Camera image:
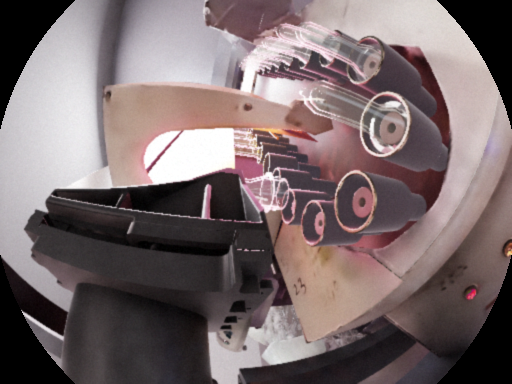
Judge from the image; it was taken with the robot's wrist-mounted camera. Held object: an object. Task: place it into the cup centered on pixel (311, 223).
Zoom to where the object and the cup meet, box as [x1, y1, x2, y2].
[200, 130, 360, 290]
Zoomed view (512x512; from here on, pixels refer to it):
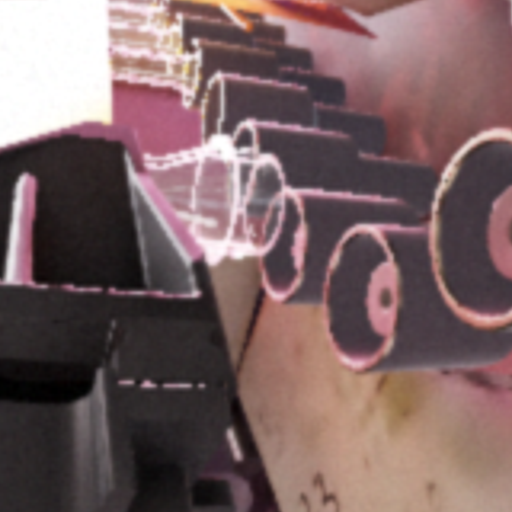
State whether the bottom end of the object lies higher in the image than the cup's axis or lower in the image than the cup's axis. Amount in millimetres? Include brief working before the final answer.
Leading end at (262,205), cup at (356,298)
Gap along the axis ≈ 27.6 mm
Pushed straight in, it lands at (359,214)
Its miss has a component of 84.4 px up in the image
Scale that way ≈ 3.84 px/mm
Offset = 84.4 / 3.84 = 22.0 mm
Answer: 22.0 mm higher
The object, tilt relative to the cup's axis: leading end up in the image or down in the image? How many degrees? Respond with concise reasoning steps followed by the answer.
Leading end at (262,205)
20 mm back along its center line: (184,196)
If it were straight, that would be at (183,197)
The difference has a component of 0.6 px up in the image
At about 4.22 px/mm, that's 0.6 / 4.22 = 0.1 mm
Its tail end leans asin(0.1 / 20) = 0° that way
Answer: 0°
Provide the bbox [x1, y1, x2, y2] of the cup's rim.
[327, 234, 392, 363]
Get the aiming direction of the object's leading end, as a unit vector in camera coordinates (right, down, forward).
[0.96, 0.10, 0.26]
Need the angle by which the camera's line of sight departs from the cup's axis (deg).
60
